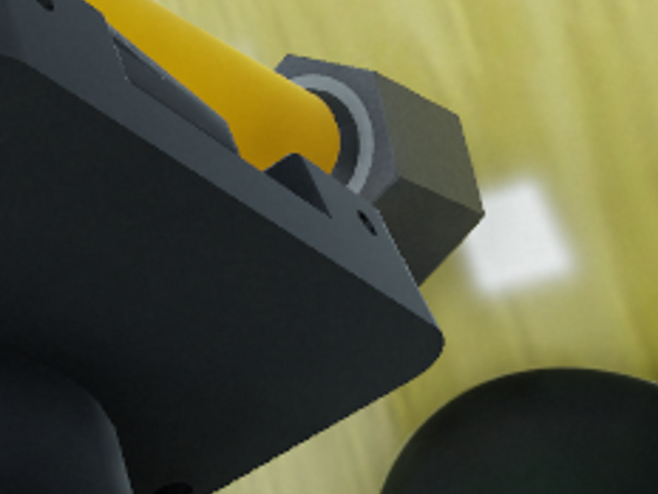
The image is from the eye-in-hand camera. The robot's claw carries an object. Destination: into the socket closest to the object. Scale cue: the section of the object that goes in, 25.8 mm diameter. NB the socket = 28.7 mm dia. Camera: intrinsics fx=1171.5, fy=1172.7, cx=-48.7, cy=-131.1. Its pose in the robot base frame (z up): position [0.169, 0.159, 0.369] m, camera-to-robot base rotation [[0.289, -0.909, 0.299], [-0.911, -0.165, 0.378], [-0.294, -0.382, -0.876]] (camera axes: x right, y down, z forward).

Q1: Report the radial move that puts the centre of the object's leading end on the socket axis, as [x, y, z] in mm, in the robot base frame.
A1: [-0.2, -0.2, 0.1]
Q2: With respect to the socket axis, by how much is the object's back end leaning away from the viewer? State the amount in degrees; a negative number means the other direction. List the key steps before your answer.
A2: Leading end at (294,144)
20 mm back along its center line: (249,124)
If it were straight, that would be at (241,120)
The difference has a component of 8.7 px toward the viewer
At about 3.67 px/mm, that's 8.7 / 3.67 = 2.4 mm
Its back end leans asin(2.4 / 20) = 7° that way, so its leading end points away from the viewer
Answer: -7
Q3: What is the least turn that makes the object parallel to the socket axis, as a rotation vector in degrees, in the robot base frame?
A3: [-7, 1, -1]
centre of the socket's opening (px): (303,149)
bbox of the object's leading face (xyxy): [249, 94, 342, 196]
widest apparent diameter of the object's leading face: 103 px
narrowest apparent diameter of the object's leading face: 93 px
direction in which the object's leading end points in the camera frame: [0.68, 0.37, 0.64]
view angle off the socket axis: 37°
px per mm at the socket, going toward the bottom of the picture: 4.3
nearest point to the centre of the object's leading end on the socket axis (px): (294,145)
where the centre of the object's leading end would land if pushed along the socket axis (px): (303,148)
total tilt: 7°
